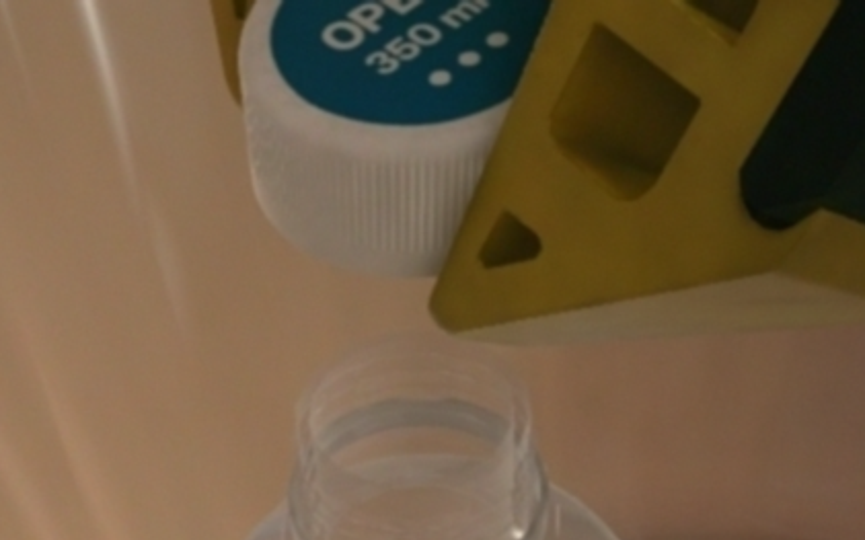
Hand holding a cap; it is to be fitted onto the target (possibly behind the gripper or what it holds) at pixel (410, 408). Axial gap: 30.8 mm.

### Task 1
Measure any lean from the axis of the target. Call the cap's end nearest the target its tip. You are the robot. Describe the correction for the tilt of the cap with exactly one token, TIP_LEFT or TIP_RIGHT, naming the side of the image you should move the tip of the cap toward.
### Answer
TIP_RIGHT
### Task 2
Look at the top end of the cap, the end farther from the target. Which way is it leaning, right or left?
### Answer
Right
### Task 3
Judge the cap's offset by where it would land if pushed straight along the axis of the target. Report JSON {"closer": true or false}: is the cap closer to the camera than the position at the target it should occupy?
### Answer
{"closer": false}
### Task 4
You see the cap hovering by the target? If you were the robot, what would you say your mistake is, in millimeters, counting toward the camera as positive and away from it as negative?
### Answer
-2.6 mm
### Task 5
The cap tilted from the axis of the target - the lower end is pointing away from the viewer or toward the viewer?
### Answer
away
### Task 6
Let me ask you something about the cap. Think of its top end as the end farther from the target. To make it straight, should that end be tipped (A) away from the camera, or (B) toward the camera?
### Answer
A
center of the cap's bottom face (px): [414, 156]
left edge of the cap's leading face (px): [251, 168]
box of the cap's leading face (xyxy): [252, 47, 583, 280]
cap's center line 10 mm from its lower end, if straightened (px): [409, 59]
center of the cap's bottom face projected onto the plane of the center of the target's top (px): [426, 390]
